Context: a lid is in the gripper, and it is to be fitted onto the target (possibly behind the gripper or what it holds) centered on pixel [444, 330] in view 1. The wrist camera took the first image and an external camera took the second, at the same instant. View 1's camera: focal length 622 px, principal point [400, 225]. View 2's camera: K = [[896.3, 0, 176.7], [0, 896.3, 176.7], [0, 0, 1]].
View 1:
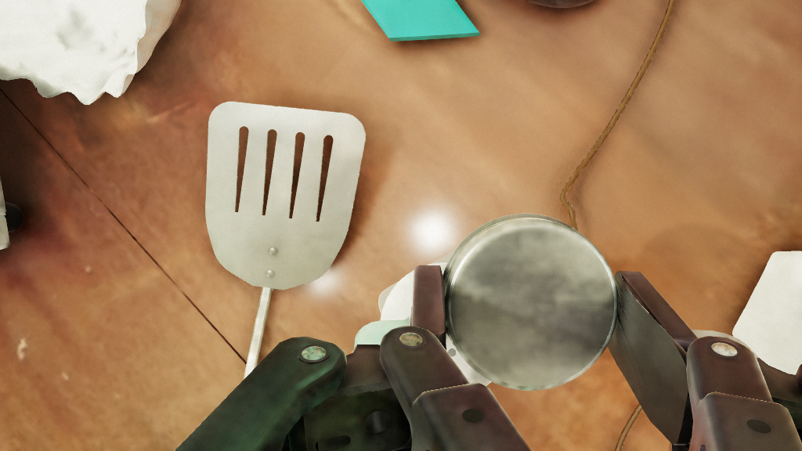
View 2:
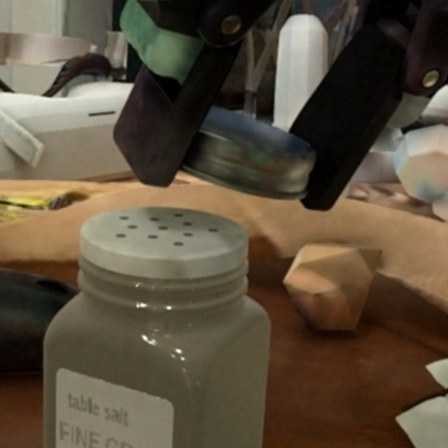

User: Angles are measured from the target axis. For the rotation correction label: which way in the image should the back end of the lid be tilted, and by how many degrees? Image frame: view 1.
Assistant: Left, 12°

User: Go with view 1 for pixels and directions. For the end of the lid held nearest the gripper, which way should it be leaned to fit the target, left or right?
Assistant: left

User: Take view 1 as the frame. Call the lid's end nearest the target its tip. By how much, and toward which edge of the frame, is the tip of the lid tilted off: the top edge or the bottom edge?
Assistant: 8° toward the top edge

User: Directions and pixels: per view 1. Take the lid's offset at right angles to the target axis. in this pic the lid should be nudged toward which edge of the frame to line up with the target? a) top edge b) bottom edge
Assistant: b

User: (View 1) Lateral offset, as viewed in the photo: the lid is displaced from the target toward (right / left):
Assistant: Right
